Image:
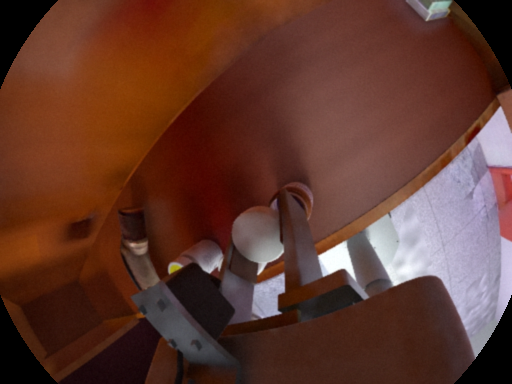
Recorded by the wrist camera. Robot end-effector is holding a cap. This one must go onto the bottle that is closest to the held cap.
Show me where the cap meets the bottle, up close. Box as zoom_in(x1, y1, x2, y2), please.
zoom_in(220, 170, 360, 310)
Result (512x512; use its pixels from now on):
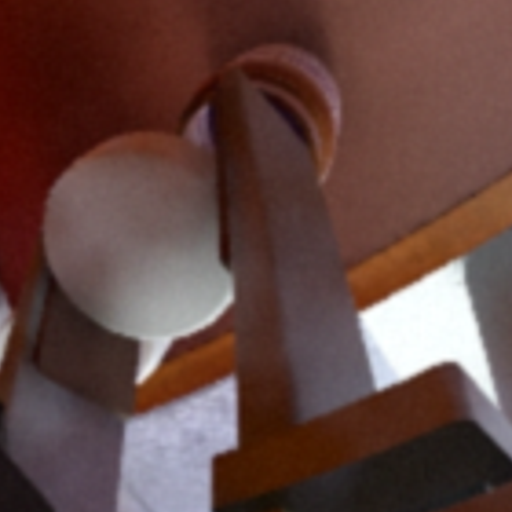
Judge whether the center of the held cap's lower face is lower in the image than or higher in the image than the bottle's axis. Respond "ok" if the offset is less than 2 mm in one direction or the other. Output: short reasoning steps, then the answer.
Leading end at (156, 227), bottle at (243, 160)
Gap along the axis ≈ 22.9 mm
Pushed straight on, it lands at (186, 191)
Its miss has a component of 35.7 px down in the image
Scale that way ≈ 4.54 px/mm
Offset = 35.7 / 4.54 = 7.9 mm
Answer: Lower
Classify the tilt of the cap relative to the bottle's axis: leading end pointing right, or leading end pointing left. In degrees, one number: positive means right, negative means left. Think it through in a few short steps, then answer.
Leading end at (156, 227)
10 mm back along its center line: (137, 249)
If it were straight, that would be at (139, 247)
The difference has a component of 2.0 px left
At about 5.61 px/mm, that's 2.0 / 5.61 = 0.4 mm
Its back end leans asin(0.4 / 10) = 2° that way, so its leading end points right
Answer: 2
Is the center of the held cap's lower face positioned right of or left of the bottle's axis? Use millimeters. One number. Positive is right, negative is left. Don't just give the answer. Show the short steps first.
Leading end at (156, 227), bottle at (243, 160)
Gap along the axis ≈ 22.9 mm
Pushed straight on, it lands at (186, 191)
Its miss has a component of 56.6 px left
Scale that way ≈ 4.65 px/mm
Offset = 56.6 / 4.65 = 12.2 mm
Answer: -12.2
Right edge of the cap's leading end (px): (254, 238)
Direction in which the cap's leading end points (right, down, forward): [0.35, -0.19, 0.92]
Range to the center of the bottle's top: 14.5 cm
